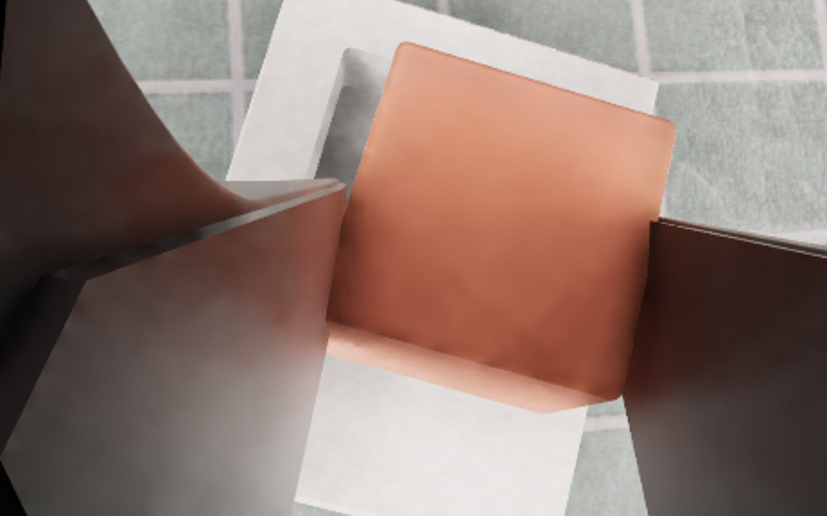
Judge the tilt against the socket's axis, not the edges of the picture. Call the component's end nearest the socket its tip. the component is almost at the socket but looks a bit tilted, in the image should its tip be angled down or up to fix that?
its tip should be angled up.
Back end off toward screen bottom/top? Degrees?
Toward screen top, 4°
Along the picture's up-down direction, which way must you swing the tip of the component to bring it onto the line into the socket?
Upward
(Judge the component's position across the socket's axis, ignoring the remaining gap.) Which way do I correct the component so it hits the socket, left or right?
left
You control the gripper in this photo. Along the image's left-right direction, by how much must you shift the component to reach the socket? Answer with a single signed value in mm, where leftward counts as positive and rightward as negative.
+5 mm
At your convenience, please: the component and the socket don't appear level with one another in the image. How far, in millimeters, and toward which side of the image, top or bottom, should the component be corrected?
Toward the top, 19 mm
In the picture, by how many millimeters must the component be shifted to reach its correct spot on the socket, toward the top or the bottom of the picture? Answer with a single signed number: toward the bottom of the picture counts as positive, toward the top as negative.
-19 mm
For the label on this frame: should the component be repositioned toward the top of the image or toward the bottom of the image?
Top
